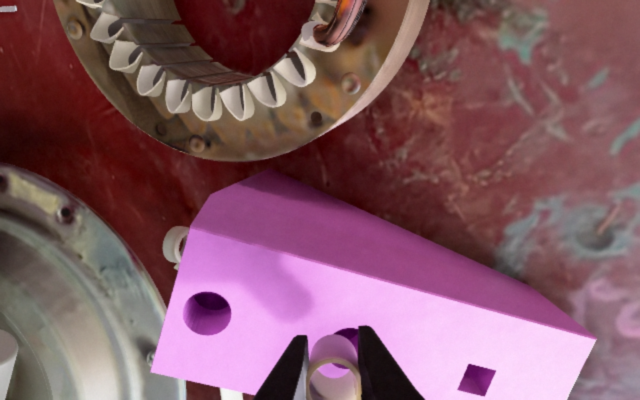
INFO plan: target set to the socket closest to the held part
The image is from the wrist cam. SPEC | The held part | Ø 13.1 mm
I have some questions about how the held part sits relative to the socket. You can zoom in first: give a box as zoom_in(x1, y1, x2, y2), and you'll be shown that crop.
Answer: zoom_in(230, 240, 390, 400)
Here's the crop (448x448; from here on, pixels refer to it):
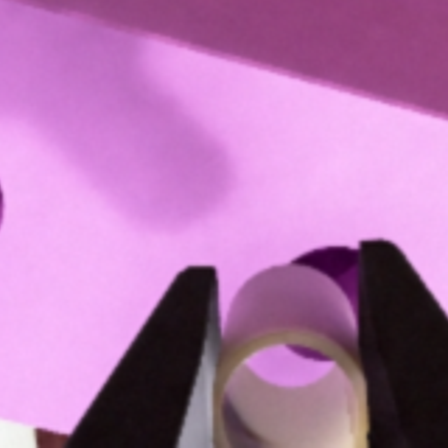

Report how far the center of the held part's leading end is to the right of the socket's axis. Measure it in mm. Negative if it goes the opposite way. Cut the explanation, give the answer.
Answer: -4.9

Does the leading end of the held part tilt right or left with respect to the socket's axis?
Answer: Right

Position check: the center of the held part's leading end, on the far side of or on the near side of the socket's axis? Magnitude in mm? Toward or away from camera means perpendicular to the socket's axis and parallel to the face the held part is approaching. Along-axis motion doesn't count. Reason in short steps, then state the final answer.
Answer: Leading end at [290, 330], socket at [332, 304]
Gap along the axis ≈ 13.4 mm
Pushed straight in, it lands at [276, 260]
Its miss has a component of 55.8 px to the near side
Scale that way ≈ 7.98 px/mm
Offset = 55.8 / 7.98 = 7.0 mm
So: Near side, 7.0 mm

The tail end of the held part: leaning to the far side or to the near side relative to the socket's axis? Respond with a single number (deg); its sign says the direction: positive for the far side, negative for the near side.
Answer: -20
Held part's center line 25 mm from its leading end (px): [289, 408]
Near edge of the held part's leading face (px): [275, 264]
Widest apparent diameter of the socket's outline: 128 px
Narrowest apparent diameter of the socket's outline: 113 px
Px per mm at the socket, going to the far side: 7.9
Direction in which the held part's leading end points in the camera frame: [0.03, 0.09, 1.00]
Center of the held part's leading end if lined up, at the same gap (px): [351, 377]
